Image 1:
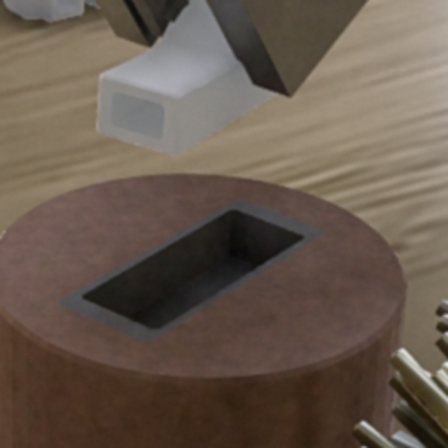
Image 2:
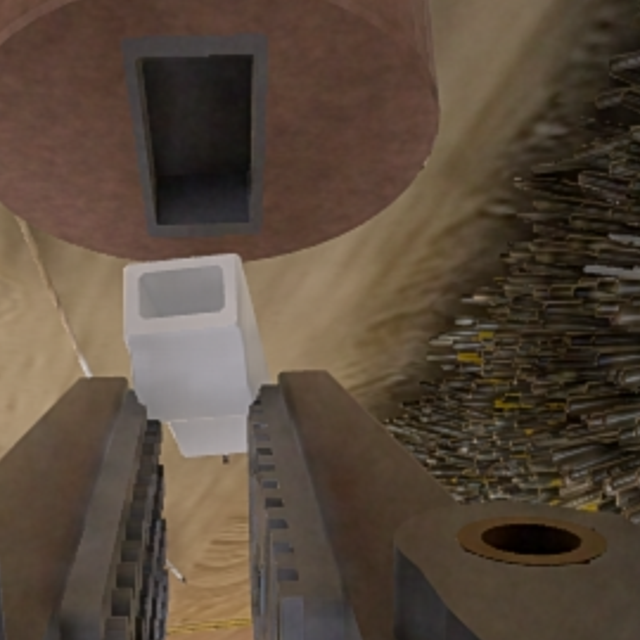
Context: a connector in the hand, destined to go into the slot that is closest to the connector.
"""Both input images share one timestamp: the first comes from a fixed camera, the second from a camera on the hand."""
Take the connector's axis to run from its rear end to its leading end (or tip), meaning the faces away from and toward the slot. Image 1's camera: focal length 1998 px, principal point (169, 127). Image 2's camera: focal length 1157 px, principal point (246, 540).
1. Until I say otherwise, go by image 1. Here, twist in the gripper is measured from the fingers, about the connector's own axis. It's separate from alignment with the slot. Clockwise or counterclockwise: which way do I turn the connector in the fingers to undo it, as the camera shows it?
clockwise

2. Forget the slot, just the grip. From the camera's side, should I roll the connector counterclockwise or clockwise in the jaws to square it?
clockwise

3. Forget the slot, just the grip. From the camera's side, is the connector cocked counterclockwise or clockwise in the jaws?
counterclockwise

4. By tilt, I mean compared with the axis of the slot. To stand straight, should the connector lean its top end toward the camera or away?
toward

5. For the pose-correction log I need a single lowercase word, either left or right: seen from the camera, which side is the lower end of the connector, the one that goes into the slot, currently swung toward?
left

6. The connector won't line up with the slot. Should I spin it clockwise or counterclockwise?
Spin it 8° clockwise.
